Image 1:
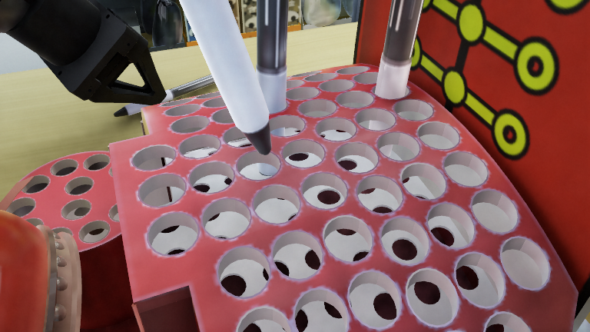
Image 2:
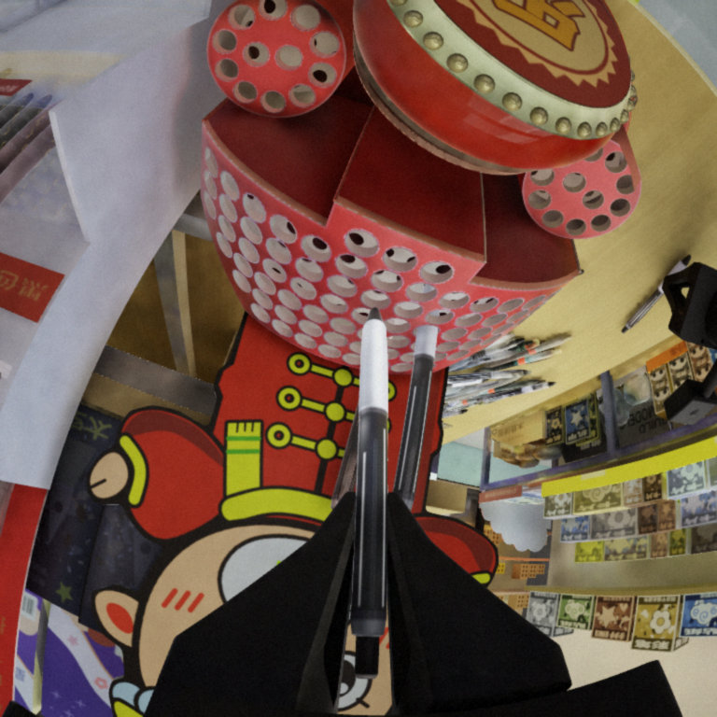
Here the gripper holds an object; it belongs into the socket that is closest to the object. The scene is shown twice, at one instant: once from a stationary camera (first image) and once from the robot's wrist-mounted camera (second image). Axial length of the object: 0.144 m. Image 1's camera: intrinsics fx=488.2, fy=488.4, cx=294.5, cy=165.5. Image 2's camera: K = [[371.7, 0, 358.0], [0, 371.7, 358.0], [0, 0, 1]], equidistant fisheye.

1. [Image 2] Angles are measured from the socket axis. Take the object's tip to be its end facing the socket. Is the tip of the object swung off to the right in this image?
No.
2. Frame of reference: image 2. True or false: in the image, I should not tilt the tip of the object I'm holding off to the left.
True
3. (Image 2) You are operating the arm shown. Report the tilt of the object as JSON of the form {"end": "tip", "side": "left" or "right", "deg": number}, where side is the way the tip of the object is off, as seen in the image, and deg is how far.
{"end": "tip", "side": "left", "deg": 7}
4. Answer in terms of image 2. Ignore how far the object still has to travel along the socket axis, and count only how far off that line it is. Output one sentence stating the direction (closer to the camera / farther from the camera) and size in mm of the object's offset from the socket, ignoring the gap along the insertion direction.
The object is 3.0 mm farther from the camera.
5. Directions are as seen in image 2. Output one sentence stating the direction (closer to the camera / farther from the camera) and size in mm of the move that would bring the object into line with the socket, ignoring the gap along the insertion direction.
Move it 3.0 mm closer to the camera.
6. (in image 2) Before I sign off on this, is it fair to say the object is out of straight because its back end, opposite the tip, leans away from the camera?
No
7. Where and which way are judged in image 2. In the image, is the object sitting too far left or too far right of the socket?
Right
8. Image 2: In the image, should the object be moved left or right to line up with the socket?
Left
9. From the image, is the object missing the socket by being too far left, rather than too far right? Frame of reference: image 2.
No
